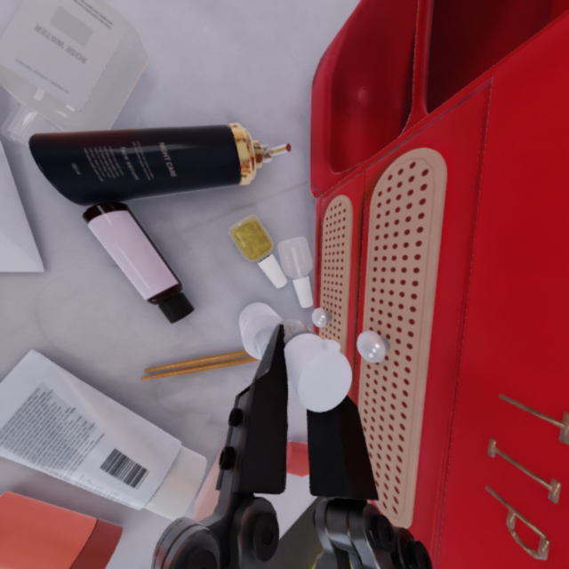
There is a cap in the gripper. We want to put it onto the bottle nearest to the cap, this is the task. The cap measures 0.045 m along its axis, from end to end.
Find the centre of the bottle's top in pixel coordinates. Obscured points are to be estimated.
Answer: (274, 352)
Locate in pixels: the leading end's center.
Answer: (288, 338)
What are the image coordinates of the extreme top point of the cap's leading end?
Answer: (288, 318)
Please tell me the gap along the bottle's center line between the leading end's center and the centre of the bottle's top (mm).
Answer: 13.2
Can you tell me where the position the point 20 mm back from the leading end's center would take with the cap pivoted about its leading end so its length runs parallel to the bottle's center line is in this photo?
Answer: (300, 354)
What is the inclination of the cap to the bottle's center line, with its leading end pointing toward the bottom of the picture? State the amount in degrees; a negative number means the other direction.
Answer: 1.2
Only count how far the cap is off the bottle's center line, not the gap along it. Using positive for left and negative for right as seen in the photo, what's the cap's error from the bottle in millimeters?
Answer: -5.2 mm
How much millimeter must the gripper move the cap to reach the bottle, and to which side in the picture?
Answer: 5.2 mm to the left
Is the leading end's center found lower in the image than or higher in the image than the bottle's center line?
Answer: higher
